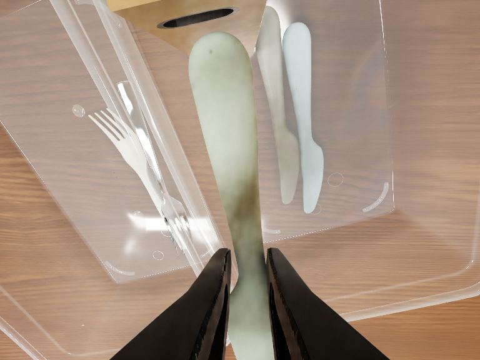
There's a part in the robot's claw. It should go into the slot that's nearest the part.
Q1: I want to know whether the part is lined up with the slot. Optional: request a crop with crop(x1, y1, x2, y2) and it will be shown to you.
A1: crop(30, 0, 320, 290)
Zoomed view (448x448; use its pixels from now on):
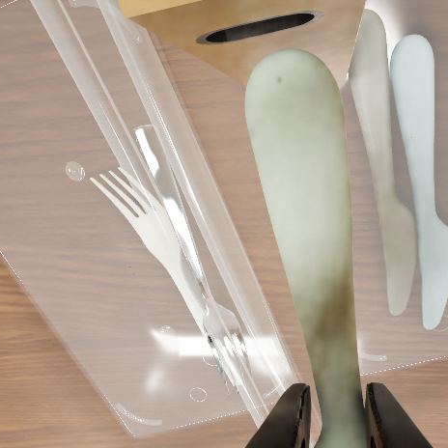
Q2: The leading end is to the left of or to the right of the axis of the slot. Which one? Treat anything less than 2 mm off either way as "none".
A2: Right
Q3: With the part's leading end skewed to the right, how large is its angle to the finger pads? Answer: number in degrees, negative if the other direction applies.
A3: -8
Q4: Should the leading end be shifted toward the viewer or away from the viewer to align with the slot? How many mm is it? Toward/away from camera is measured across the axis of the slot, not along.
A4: 3 mm toward
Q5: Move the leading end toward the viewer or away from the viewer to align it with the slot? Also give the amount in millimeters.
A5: 3 mm toward
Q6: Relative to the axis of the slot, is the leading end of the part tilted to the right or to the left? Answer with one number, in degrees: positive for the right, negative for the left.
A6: 2
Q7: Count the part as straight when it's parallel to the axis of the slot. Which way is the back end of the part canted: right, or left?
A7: It's canted left.
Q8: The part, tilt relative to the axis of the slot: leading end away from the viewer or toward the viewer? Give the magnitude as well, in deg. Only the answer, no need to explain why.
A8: 11° away
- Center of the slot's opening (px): [259, 28]
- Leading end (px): [283, 51]
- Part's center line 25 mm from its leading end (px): [303, 167]
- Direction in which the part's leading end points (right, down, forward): [-0.16, -0.97, -0.19]
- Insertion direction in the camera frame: [-0.18, -0.91, -0.38]
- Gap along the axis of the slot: 4 mm
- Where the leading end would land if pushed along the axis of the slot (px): [279, 29]
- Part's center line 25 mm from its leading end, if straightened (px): [305, 167]
